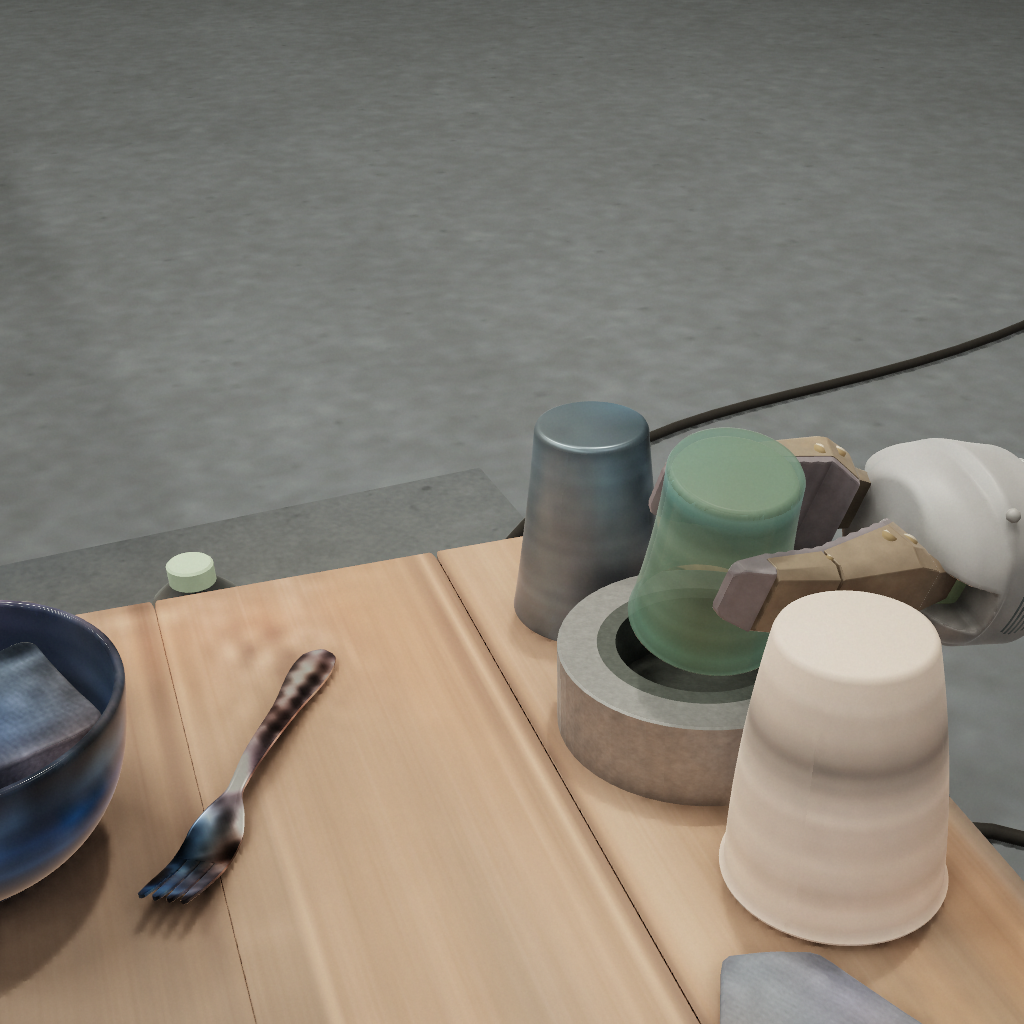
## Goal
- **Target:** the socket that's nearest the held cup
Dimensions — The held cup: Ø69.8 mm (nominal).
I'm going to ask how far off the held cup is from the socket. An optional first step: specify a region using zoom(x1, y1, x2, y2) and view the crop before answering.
zoom(450, 330, 880, 760)
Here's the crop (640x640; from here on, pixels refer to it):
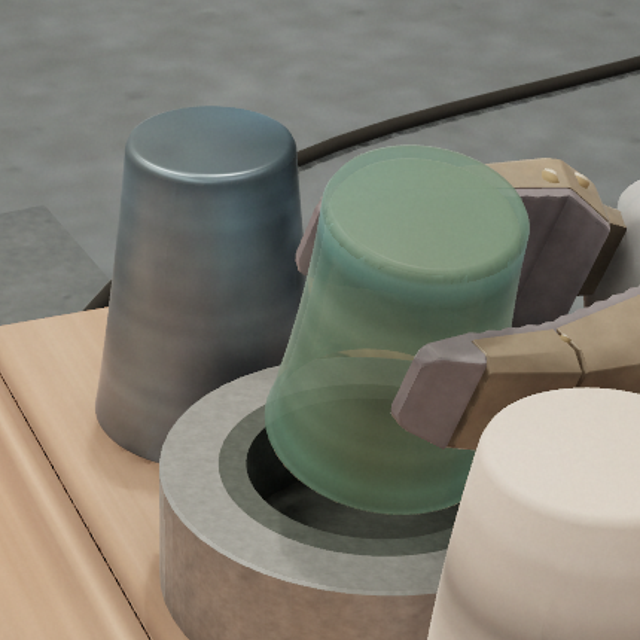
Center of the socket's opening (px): [373, 465]
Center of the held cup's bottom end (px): [383, 427]
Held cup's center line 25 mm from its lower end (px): [395, 366]
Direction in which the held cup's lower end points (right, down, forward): [-0.06, 0.74, 0.67]
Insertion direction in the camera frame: [0.02, 0.87, 0.48]
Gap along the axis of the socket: 0.95 cm
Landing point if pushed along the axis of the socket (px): [382, 455]

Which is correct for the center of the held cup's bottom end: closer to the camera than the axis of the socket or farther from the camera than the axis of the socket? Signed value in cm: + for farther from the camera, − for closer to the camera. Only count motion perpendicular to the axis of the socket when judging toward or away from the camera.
+0.58

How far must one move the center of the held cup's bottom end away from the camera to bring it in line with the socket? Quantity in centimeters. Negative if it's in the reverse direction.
-0.58

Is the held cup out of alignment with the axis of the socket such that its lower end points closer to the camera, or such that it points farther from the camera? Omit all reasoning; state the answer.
Farther

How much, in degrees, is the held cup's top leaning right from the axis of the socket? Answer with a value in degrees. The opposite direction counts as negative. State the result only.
+6

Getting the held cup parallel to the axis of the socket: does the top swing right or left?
Left
